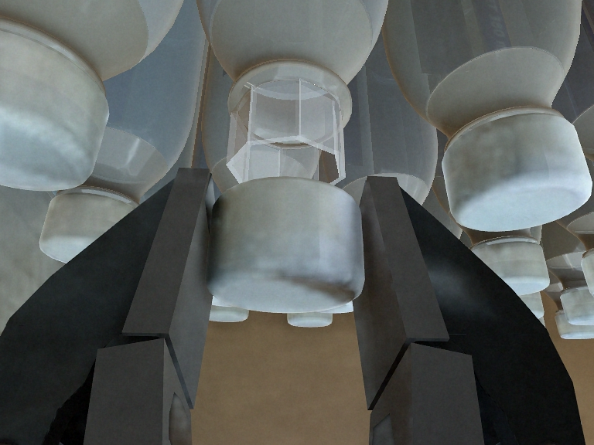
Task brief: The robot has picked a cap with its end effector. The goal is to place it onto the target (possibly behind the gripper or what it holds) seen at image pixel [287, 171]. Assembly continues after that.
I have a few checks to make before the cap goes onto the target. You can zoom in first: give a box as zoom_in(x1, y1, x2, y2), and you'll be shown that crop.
zoom_in(190, 100, 430, 340)
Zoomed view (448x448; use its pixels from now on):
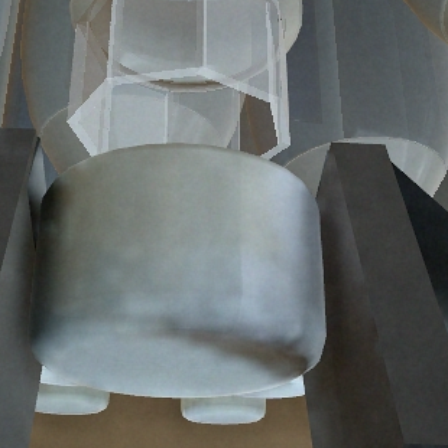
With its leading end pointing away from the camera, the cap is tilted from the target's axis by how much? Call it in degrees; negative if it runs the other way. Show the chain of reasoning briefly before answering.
If it were straight, the cap would be seen about 66° from end-on
It's seen about 63° from end-on
Its back end leans 66 - 63 = 3° toward the camera, so its leading end points away from the camera
=> +3
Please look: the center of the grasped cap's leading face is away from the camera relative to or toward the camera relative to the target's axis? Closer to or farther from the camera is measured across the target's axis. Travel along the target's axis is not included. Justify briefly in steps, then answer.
Leading end at [180, 216], target at [181, 133]
Gap along the axis ≈ 9.7 mm
Pushed straight on, it lands at [182, 145]
Its miss has a component of 11.7 px away from the camera
Scale that way ≈ 4.2 px/mm
Offset = 11.7 / 4.2 = 2.8 mm
=> away
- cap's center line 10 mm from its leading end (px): [178, 295]
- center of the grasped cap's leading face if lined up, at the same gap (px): [179, 206]
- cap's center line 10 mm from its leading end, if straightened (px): [178, 297]
